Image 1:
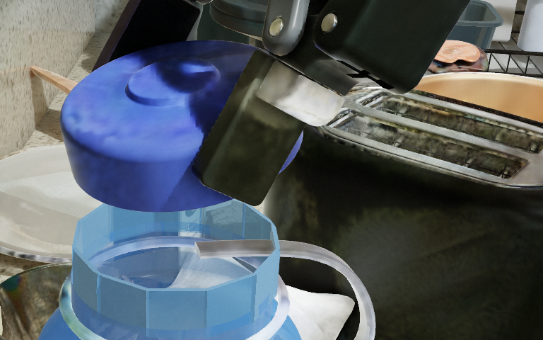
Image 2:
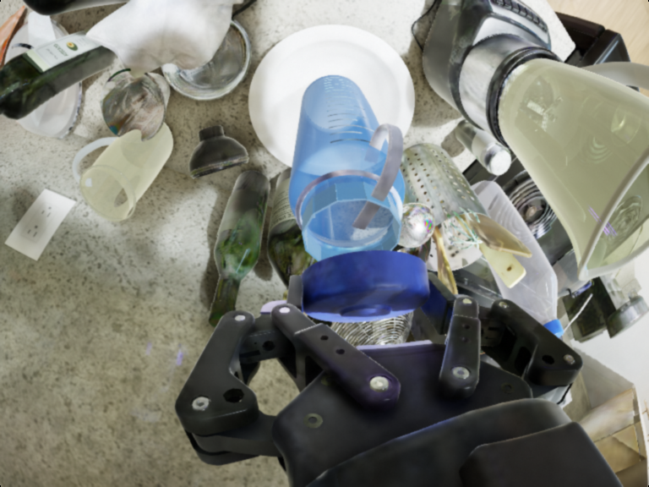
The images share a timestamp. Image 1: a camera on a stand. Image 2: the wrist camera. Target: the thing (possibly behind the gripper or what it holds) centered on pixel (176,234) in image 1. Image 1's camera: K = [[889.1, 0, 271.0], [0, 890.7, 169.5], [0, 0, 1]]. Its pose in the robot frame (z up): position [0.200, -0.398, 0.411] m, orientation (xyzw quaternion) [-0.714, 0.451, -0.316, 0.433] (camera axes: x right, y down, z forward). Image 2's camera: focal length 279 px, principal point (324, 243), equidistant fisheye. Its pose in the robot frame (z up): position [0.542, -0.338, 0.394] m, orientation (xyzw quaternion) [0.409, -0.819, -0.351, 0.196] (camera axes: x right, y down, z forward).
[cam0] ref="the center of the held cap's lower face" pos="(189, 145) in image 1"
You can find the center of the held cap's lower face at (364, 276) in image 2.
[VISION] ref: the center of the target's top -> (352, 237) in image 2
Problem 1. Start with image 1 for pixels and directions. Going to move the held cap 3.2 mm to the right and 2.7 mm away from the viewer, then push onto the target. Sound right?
No. That move goes the wrong way. Tilt the held cap's tail end 13° to the right and 6° away from the viewer, pivoting on its leading end. Move the held cap 3.2 mm to the left and 2.7 mm away from the viewer. Then slide it straight on.
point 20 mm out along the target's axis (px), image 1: (177, 178)
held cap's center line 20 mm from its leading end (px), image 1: (174, 87)
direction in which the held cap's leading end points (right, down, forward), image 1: [0.16, 0.84, 0.52]
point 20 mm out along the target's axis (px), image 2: (355, 261)
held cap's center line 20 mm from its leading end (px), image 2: (367, 309)
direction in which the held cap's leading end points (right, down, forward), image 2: [-0.02, -0.88, 0.47]
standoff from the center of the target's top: 32.5 mm
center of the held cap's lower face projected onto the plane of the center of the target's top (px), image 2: (358, 236)
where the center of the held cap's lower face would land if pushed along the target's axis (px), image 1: (186, 239)
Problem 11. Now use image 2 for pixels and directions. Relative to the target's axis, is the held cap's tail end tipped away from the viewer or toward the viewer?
away
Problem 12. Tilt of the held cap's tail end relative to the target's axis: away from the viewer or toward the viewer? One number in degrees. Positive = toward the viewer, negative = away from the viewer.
-14
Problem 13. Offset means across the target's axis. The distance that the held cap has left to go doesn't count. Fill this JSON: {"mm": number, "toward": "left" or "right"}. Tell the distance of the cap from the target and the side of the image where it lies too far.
{"mm": 4.1, "toward": "right"}
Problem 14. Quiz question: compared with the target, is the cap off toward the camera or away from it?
Toward it
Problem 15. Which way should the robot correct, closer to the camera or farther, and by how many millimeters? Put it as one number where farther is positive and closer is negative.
+1.0 mm
